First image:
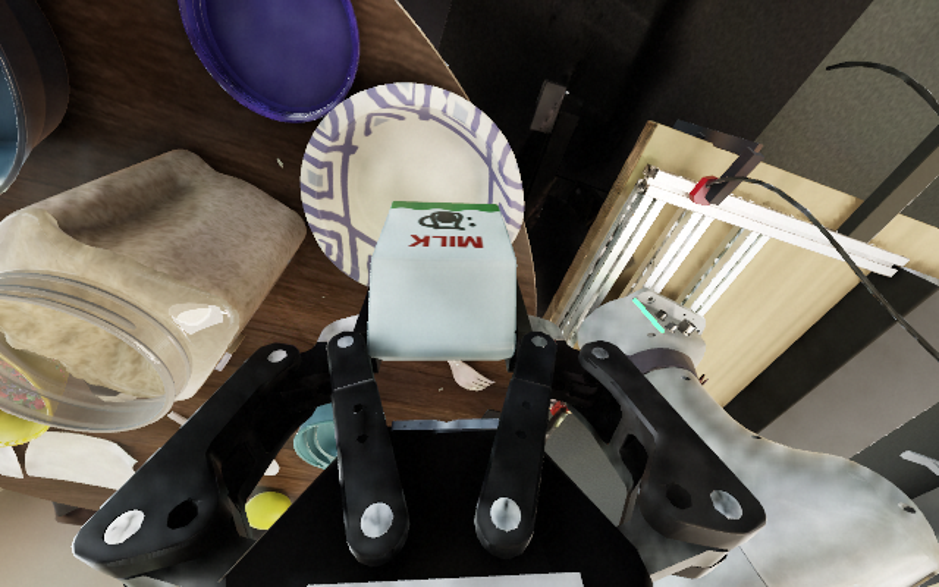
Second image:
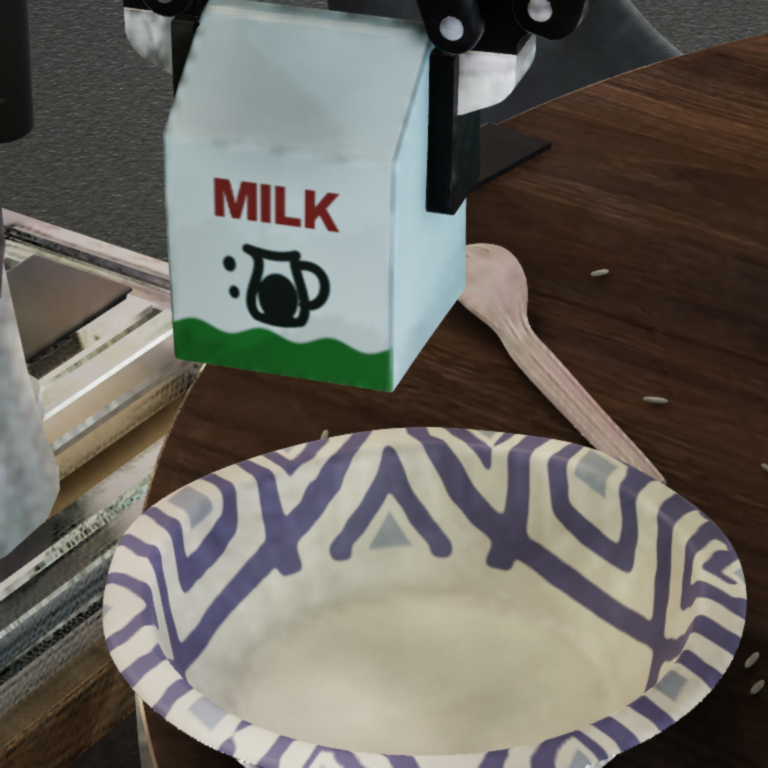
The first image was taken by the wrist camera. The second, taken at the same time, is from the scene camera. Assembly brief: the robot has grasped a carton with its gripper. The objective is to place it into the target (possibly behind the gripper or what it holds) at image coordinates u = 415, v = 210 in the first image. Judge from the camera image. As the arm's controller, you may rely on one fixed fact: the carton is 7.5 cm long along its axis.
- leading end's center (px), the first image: (445,247)
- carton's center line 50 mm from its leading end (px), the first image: (444,306)
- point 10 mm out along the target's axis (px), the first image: (414,216)
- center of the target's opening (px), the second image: (424,586)
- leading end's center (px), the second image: (322,326)
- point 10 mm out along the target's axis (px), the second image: (424,551)
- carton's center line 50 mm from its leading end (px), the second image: (318,120)
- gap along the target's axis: 71 mm
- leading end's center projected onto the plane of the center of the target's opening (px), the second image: (328,591)
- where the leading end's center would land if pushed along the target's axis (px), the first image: (445,199)
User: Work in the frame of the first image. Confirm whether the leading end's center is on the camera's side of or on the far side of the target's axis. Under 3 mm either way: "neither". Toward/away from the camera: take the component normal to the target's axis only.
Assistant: camera's side
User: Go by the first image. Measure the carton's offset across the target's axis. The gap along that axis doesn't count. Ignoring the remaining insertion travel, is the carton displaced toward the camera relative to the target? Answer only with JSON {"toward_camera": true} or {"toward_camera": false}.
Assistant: {"toward_camera": true}
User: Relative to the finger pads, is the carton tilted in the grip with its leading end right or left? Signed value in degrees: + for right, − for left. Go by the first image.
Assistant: 0
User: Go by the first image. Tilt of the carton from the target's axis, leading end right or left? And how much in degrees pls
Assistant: 0°
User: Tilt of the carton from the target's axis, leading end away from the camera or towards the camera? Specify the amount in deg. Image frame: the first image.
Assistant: towards, 1°
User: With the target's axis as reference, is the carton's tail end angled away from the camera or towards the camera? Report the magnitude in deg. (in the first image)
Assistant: away, 1°
